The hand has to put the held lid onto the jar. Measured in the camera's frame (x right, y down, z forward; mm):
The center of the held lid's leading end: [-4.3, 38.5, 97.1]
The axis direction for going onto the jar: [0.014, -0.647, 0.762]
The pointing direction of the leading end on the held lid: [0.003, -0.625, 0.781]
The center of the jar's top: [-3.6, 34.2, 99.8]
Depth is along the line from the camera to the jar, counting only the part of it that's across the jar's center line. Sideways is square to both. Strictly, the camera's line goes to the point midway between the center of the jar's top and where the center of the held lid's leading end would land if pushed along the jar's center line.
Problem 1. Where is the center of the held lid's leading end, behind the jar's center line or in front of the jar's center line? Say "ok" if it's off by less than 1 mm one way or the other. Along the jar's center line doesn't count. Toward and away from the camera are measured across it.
behind
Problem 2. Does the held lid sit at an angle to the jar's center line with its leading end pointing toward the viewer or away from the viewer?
away
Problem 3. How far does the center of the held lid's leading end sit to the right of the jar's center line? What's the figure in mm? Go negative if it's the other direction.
-0.6
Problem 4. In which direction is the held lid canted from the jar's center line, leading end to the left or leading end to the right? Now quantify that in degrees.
1° left
